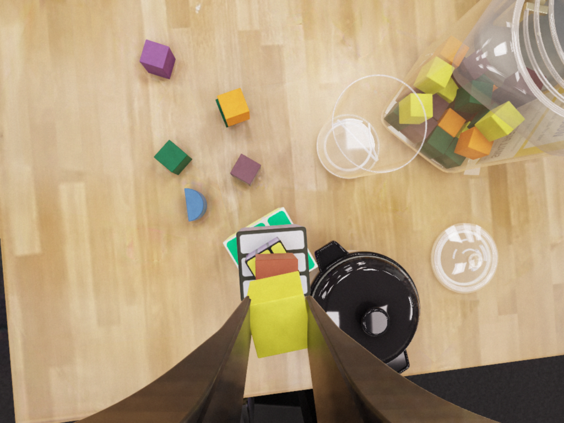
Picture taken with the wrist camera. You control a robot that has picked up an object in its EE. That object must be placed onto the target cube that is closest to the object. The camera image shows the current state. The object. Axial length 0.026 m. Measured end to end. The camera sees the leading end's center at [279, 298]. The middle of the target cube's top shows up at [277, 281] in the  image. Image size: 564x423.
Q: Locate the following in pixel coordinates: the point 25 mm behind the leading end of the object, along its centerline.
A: [280, 326]
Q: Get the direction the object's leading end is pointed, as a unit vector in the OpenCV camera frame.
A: [-0.02, -0.19, 0.98]
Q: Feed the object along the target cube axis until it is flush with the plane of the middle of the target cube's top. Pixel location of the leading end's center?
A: [276, 286]
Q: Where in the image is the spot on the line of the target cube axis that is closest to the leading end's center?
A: [280, 291]
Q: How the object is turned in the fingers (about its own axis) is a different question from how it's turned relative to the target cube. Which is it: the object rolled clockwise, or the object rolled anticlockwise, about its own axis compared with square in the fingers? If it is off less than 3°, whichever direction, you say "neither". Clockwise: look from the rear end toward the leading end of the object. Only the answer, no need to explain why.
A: Anticlockwise
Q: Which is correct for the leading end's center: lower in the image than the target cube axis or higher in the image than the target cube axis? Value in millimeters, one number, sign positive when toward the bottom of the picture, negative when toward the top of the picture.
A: 3.4
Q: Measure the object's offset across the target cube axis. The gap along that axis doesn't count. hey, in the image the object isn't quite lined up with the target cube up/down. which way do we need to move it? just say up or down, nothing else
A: up
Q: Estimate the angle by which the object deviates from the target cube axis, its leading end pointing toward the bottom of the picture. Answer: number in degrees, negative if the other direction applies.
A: -11
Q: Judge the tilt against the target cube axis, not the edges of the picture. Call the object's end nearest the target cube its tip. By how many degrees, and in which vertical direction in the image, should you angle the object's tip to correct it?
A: 11° down
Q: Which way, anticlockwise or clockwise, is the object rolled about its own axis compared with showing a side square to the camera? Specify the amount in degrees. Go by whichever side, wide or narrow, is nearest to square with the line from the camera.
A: Anticlockwise, 11°
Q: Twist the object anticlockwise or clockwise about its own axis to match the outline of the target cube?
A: Clockwise
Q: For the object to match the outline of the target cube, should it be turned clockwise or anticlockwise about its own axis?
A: Clockwise
